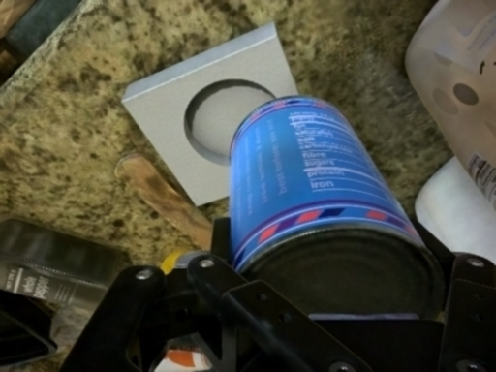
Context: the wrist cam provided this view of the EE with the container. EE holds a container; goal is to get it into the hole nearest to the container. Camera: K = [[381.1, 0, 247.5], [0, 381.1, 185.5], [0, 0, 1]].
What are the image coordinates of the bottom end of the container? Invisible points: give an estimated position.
(293, 156)
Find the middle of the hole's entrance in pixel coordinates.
(235, 126)
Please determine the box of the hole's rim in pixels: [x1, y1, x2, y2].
[183, 79, 285, 166]
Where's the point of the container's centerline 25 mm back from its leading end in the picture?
(299, 179)
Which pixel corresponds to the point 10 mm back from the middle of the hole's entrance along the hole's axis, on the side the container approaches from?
(234, 133)
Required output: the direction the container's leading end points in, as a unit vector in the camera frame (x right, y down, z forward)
[-0.03, -0.54, 0.84]
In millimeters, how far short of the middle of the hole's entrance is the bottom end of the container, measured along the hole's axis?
76.2 mm
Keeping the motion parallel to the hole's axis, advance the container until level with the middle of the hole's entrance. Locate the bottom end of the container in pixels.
(281, 95)
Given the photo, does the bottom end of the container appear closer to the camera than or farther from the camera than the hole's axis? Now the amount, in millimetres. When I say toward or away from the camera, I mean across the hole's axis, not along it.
23.3 mm closer
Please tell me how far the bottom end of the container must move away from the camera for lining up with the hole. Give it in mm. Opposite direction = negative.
23.3
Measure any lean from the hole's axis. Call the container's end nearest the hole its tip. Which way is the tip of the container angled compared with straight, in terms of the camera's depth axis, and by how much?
Away from the camera, 8°
